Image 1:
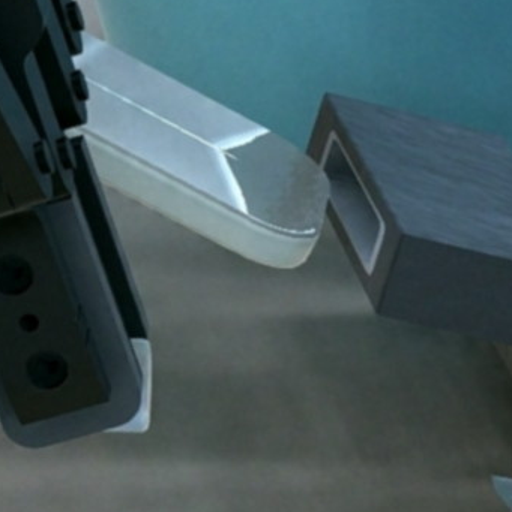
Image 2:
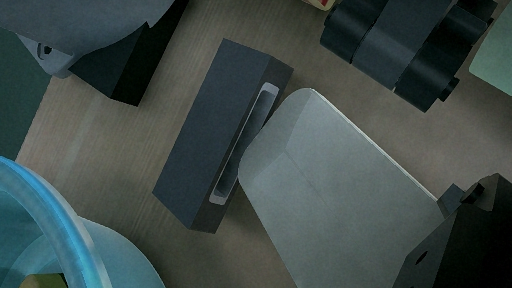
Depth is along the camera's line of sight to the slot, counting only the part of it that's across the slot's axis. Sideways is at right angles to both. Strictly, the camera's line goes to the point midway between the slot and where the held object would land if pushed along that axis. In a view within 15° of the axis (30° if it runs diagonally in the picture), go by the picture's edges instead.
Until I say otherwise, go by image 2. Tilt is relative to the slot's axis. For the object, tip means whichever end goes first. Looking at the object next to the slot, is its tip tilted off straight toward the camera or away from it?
Its tip is tilted off away from the camera.

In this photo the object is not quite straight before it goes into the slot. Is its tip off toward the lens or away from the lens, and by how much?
Away from the lens, 10°

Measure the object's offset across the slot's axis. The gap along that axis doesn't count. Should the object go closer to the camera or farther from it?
Closer

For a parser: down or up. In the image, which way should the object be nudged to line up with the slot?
down

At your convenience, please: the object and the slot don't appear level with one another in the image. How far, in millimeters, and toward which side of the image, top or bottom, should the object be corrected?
Toward the bottom, 12.4 mm

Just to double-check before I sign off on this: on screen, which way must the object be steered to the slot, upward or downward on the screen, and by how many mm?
Downward, 12.4 mm

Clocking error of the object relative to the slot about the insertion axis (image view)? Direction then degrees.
CW 5 deg

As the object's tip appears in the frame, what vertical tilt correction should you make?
Tip tilted down

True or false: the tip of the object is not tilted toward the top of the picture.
False
